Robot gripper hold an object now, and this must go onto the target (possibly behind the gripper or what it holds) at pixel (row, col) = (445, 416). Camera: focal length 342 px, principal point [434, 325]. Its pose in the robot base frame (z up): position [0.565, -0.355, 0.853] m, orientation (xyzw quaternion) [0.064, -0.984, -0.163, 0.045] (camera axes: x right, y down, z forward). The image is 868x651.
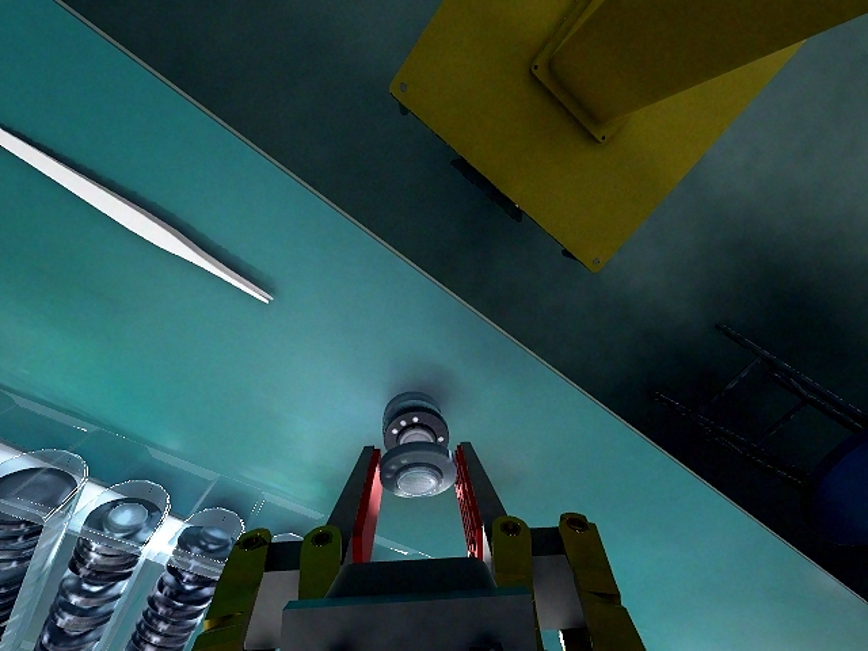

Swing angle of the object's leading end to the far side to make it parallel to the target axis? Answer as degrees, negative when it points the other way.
14
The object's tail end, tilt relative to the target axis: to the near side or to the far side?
far side
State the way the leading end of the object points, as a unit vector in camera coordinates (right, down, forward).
[-0.07, -0.54, 0.84]
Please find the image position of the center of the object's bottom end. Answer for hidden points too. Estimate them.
[418, 465]
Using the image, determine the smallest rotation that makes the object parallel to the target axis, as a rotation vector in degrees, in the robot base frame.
[14, 2, 0]
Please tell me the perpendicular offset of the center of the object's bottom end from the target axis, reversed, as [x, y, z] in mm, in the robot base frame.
[-0.8, 6.8, 0.0]
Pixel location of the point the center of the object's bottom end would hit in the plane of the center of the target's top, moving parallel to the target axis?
[417, 434]
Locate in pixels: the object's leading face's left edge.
[378, 468]
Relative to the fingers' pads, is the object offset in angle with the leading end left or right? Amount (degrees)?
left, 1°
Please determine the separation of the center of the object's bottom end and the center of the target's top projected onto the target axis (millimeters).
23 mm
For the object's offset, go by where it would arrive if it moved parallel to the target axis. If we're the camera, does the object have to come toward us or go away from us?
away from us
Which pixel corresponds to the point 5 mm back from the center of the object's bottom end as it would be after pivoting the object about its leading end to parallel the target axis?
[418, 473]
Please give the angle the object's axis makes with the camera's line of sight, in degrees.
55°
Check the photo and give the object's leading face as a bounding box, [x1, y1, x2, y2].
[378, 440, 456, 488]
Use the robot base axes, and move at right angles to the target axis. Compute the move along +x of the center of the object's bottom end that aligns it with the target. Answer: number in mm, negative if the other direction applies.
-1
